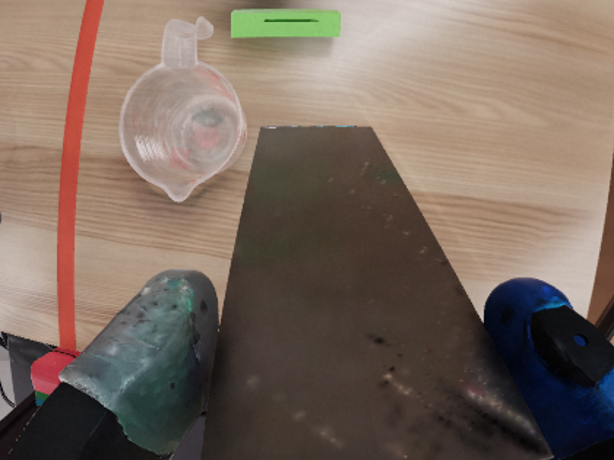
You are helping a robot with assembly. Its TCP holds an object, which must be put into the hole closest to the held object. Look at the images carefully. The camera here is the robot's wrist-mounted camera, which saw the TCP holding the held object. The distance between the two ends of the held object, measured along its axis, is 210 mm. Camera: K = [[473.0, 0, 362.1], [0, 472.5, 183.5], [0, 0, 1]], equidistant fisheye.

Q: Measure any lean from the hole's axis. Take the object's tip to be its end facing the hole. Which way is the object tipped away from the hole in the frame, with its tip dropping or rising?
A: dropping

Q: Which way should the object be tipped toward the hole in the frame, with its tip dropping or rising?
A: rising

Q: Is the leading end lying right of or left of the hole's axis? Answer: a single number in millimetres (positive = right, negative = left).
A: 4.1

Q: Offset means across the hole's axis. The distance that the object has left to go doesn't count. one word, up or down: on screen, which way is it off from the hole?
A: down

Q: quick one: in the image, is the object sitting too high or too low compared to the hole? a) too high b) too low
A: b

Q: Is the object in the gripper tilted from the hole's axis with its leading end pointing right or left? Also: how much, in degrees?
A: 0 degrees
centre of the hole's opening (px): (291, 20)
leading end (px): (316, 126)
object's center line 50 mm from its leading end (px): (328, 171)
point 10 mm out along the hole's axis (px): (291, 21)
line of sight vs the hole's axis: 7 degrees

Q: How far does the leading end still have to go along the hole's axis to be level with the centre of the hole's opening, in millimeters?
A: Hard to tell when looking along the axis: about 210 to 250 mm. A side view would settle it.
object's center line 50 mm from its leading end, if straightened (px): (328, 183)
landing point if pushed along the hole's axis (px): (297, 38)
